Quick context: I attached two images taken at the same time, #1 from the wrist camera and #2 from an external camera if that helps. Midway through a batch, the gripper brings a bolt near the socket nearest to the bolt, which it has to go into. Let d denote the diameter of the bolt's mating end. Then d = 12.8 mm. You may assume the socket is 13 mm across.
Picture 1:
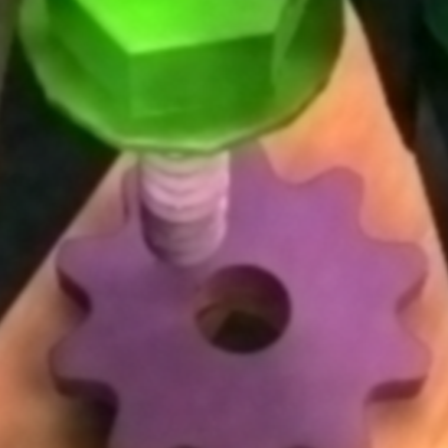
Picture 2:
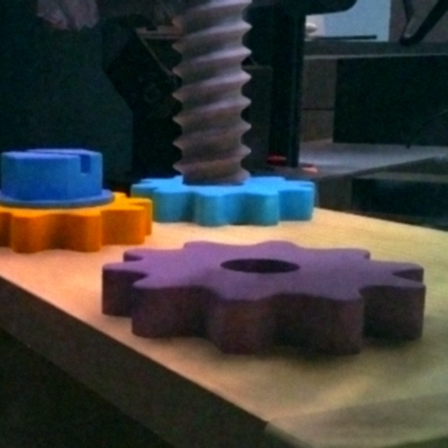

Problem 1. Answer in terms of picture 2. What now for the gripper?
Move the bolt 7.8 mm right and 5.2 mm farther from the camera. Then slide it straight in.

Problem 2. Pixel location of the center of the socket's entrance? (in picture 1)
[242, 308]

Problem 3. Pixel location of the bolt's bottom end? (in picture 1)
[183, 230]

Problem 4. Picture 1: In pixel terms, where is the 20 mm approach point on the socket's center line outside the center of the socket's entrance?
[247, 247]

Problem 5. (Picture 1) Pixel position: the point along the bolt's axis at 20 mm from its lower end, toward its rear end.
[183, 153]

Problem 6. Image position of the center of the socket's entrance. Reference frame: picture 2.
[259, 265]

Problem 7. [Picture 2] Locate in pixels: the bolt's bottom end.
[215, 183]

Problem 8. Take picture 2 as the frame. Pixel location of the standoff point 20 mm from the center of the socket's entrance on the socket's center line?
[264, 150]

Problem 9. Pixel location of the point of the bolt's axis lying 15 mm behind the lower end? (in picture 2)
[215, 93]

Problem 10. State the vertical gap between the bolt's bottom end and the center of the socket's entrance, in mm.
14.8

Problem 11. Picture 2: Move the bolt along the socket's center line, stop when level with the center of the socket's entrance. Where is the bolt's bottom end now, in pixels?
[212, 269]

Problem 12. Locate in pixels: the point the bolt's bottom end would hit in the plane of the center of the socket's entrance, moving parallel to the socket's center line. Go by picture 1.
[183, 275]

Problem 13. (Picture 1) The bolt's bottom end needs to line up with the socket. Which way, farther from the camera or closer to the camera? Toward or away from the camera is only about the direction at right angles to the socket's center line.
closer

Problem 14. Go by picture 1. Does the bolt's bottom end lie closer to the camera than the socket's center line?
no
